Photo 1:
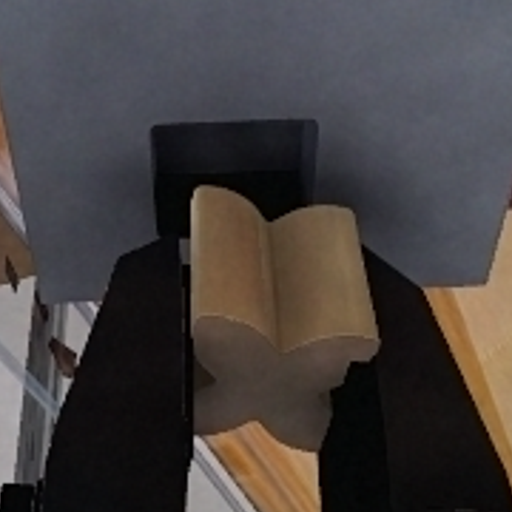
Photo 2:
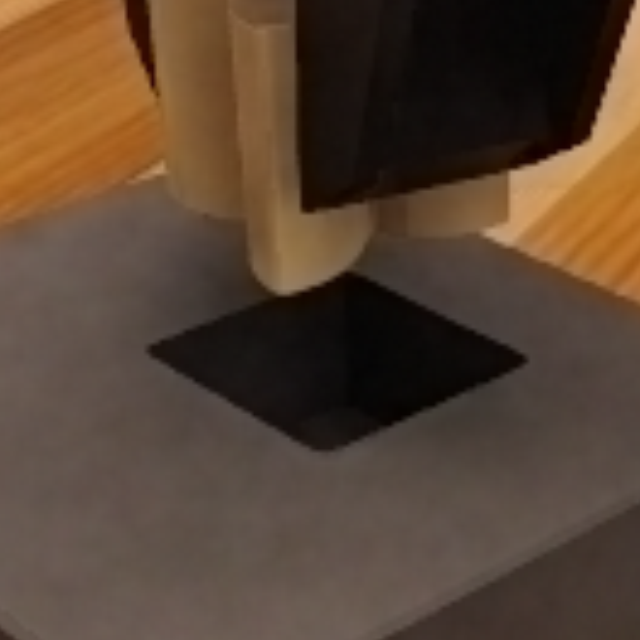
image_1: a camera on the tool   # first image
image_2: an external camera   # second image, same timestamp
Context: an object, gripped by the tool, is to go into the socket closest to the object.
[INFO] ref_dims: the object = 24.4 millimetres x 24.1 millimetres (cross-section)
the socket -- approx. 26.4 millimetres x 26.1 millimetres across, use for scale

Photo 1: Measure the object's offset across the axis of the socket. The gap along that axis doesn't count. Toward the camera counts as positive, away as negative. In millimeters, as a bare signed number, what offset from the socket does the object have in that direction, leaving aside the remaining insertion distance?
-2.4
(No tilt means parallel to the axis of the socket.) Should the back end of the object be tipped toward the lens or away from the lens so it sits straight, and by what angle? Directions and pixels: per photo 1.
Away from the lens, 6°
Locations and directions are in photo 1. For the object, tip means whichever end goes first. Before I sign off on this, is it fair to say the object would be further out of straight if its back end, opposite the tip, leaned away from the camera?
No
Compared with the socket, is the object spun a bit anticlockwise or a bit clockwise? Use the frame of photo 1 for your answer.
clockwise
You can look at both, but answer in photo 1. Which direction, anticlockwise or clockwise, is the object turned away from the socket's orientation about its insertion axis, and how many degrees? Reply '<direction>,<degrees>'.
clockwise,13
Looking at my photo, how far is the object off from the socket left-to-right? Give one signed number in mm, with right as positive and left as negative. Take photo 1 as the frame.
+2.5 mm
